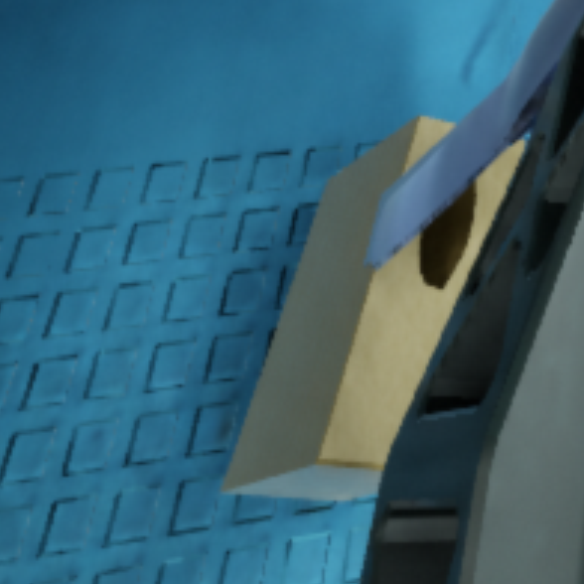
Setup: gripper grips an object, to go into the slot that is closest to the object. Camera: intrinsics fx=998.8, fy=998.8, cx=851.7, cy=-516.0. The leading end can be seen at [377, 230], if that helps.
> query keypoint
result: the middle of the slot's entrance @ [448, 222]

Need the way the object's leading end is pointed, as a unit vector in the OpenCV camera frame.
[-0.59, 0.67, 0.45]
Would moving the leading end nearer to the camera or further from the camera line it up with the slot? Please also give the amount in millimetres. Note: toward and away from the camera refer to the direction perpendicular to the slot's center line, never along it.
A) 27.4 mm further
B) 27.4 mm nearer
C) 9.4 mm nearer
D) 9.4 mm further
D
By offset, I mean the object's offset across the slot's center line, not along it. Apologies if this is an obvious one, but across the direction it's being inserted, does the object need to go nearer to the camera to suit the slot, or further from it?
further
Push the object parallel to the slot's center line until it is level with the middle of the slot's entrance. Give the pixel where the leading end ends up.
[372, 233]
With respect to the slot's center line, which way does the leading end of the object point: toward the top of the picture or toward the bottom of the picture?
Down
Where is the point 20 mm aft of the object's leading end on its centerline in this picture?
[439, 174]
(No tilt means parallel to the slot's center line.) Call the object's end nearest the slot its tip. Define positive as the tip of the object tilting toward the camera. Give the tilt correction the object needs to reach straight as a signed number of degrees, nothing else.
-1.8
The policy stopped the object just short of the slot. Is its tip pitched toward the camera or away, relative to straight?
Its tip is pitched toward the camera.
